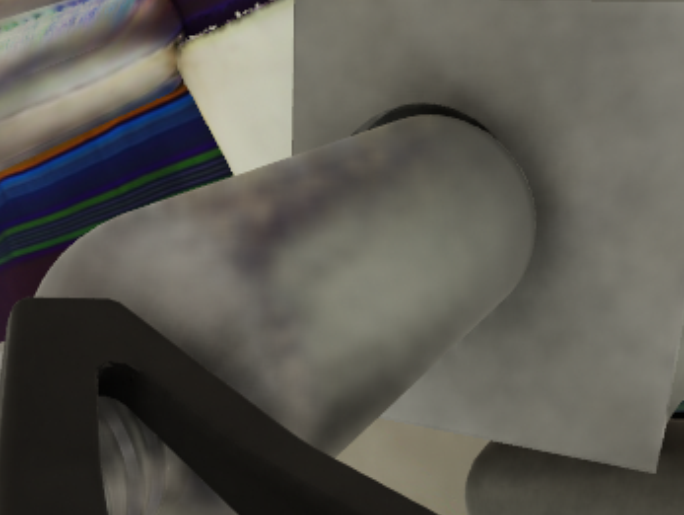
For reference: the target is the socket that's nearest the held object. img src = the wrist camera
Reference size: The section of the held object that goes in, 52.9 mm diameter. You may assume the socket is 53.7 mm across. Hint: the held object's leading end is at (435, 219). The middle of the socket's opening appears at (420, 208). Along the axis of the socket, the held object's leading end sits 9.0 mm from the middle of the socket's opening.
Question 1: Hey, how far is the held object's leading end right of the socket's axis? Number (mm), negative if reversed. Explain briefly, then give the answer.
Leading end at (435, 219), socket at (420, 208)
Gap along the axis ≈ 9.0 mm
Pushed straight in, it lands at (445, 212)
Its miss has a component of 25.1 px right
Scale that way ≈ 3.68 px/mm
Offset = 25.1 / 3.68 = 6.8 mm
Answer: +6.8
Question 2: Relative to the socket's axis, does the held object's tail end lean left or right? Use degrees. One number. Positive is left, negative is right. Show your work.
Leading end at (435, 219)
50 mm back along its center line: (348, 273)
If it were straight, that would be at (366, 267)
The difference has a component of 17.3 px left
At about 4.48 px/mm, that's 17.3 / 4.48 = 3.9 mm
Its tail end leans asin(3.9 / 50) = 4° that way, so its leading end points right
Answer: +4
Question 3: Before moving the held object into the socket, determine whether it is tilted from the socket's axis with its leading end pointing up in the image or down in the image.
up
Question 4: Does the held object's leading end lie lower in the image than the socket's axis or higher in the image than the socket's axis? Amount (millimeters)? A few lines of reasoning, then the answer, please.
Leading end at (435, 219), socket at (420, 208)
Gap along the axis ≈ 9.0 mm
Pushed straight in, it lands at (445, 212)
Its miss has a component of 2.4 px down in the image
Scale that way ≈ 3.76 px/mm
Offset = 2.4 / 3.76 = 0.6 mm
Answer: lower, 0.6 mm
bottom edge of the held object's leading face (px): (432, 315)
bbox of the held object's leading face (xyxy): [343, 114, 537, 316]
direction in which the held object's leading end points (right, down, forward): [0.48, -0.34, 0.81]
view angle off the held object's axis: 25 degrees
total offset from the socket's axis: 6.8 mm
